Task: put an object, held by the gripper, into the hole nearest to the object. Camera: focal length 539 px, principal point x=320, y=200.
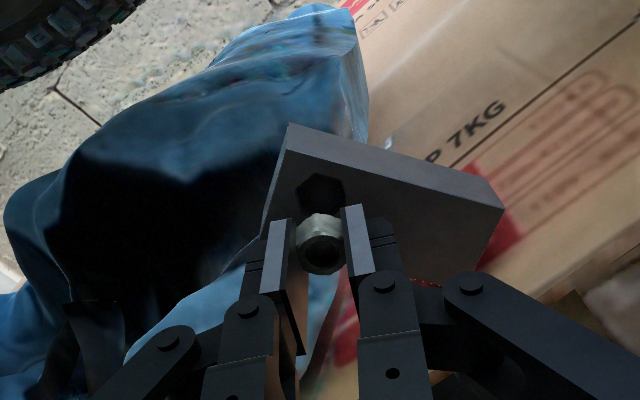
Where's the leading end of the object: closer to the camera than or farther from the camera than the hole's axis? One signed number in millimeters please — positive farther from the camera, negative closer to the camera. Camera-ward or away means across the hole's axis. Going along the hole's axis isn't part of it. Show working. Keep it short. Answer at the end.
Leading end at x=321, y=233, hole at x=320, y=197
Gap along the axis ≈ 28.5 mm
Pushed straight in, it lands at x=320, y=192
Its miss has a component of 4.7 px closer to the camera
Scale that way ≈ 2.51 px/mm
Offset = 4.7 / 2.51 = 1.9 mm
Final answer: -1.9
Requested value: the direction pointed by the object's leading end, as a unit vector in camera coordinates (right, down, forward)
[-0.03, -0.52, 0.85]
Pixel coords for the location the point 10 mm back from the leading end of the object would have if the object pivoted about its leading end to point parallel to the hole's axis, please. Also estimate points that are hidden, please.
x=322, y=251
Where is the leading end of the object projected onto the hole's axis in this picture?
x=322, y=239
